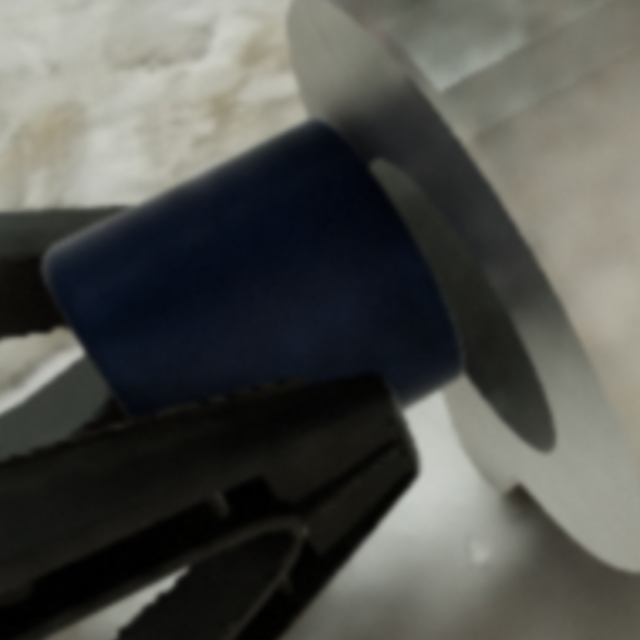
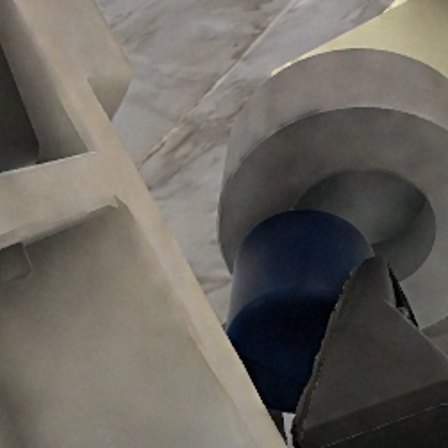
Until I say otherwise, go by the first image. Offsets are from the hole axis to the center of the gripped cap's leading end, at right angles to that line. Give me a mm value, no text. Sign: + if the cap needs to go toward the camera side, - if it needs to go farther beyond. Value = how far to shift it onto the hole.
10.2

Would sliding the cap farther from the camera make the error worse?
Yes

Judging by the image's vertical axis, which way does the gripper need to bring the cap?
Down
